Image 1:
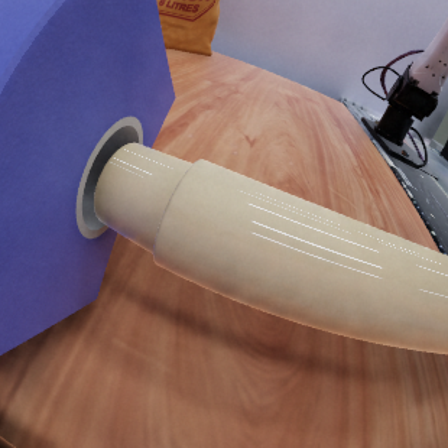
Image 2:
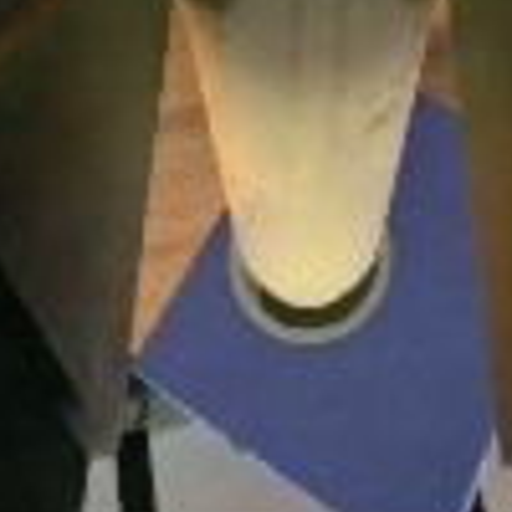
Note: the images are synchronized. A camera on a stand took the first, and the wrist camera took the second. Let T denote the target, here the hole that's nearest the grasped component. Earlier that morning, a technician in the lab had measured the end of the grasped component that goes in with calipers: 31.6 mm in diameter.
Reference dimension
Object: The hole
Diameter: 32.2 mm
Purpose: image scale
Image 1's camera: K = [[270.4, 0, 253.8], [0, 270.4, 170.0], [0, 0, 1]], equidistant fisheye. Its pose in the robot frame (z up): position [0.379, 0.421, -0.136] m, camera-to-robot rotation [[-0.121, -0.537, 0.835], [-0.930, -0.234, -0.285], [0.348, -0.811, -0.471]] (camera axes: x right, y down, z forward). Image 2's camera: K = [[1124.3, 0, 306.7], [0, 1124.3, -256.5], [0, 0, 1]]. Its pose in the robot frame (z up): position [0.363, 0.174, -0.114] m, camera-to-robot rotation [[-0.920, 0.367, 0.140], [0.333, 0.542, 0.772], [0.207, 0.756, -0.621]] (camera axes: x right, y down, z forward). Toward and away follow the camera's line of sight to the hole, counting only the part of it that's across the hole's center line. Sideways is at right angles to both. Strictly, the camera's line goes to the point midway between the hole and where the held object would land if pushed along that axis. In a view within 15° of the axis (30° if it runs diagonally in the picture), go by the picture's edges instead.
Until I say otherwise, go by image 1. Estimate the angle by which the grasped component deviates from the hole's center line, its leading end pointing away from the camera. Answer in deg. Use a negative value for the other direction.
5.4

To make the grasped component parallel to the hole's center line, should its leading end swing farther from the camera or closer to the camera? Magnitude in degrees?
closer, 5.4 deg

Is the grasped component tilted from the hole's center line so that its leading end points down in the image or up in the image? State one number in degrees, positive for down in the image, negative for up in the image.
-3.0
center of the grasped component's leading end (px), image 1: (118, 182)
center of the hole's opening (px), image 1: (113, 178)
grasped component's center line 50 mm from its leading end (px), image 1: (280, 254)
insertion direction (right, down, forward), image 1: [-0.93, -0.35, -0.08]
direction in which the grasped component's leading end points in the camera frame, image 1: [-0.92, -0.38, 0.02]
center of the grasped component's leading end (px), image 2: (308, 248)
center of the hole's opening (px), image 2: (309, 252)
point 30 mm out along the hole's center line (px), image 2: (294, 215)
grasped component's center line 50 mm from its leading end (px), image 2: (308, 180)
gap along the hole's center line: 1.8 mm
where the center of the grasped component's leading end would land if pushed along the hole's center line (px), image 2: (308, 250)
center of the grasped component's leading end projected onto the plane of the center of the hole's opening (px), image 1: (113, 179)
